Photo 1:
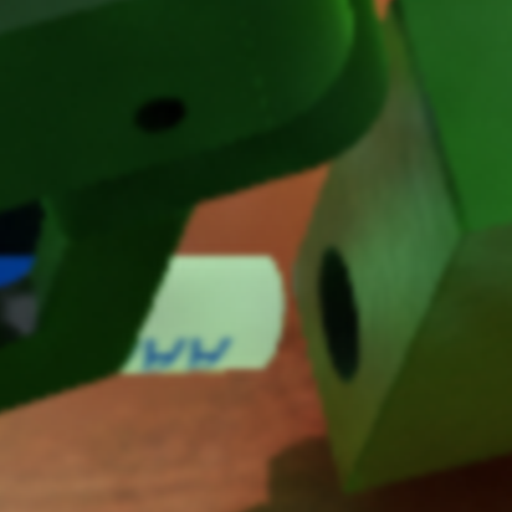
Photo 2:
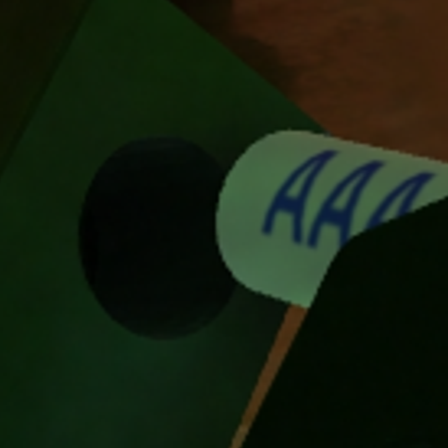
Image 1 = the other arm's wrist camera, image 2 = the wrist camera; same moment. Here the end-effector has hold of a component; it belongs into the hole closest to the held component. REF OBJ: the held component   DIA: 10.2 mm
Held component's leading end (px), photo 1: x=265, y=311
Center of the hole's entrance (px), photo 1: x=338, y=314
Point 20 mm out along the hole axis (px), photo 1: x=124, y=358
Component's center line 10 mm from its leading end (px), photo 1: x=164, y=313
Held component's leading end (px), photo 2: x=280, y=211
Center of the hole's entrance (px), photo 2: x=165, y=236
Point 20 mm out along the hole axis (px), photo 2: x=381, y=216
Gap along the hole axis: 6 mm
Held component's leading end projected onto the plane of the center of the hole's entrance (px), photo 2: x=223, y=217
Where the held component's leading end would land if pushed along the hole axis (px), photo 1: x=324, y=299

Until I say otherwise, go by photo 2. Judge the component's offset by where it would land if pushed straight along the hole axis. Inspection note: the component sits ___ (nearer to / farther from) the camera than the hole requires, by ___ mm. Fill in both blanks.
Farther from, 5 mm

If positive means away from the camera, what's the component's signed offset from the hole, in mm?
+5 mm

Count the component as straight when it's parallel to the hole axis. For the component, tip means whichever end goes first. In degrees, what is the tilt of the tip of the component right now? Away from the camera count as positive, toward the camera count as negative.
+3°

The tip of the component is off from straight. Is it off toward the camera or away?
away

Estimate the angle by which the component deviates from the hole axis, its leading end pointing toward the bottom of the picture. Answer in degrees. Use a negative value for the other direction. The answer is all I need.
-13

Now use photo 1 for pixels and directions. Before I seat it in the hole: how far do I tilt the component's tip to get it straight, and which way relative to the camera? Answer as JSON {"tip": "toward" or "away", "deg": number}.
{"tip": "toward", "deg": 10}

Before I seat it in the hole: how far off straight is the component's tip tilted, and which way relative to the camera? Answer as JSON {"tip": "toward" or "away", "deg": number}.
{"tip": "away", "deg": 10}
